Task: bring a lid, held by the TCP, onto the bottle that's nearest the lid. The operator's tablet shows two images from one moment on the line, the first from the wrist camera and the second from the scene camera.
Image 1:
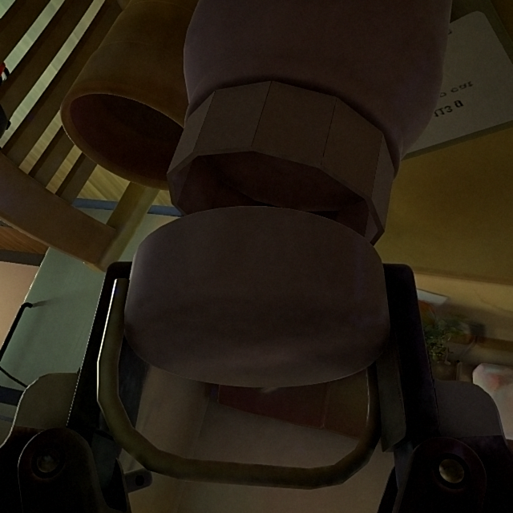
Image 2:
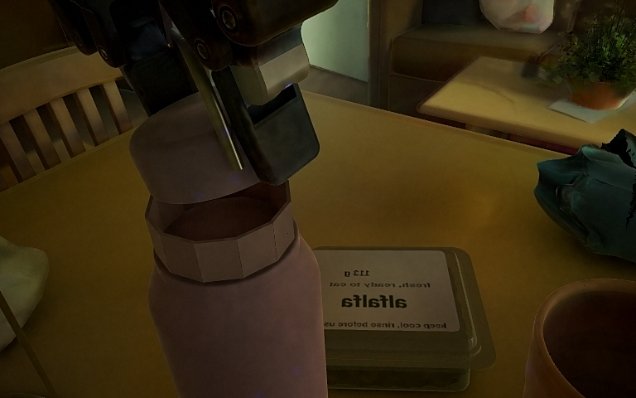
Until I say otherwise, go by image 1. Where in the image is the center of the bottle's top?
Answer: (271, 216)
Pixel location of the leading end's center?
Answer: (257, 277)
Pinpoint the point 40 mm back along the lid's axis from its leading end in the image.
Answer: (251, 453)
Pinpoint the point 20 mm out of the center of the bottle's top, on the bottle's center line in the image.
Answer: (251, 292)
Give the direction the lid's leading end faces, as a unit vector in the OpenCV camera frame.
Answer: [0.03, -0.86, 0.51]
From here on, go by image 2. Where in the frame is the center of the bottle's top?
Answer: (219, 197)
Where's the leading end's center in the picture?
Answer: (229, 158)
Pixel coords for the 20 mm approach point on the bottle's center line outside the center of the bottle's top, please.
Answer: (210, 149)
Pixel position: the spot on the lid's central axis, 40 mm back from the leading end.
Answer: (184, 49)
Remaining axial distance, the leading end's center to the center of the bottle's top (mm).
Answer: 13.7 mm
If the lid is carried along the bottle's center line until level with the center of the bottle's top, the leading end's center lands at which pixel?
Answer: (234, 190)
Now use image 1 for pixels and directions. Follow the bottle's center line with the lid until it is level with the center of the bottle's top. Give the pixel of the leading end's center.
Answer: (270, 229)
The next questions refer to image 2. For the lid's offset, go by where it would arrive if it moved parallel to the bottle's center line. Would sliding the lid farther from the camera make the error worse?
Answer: Yes
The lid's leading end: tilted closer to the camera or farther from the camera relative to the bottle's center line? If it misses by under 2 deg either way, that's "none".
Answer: Closer
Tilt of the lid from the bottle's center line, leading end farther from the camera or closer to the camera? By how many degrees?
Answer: Closer, 8 deg
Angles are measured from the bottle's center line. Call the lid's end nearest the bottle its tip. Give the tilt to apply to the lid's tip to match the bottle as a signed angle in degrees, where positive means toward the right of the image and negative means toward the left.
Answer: -12°
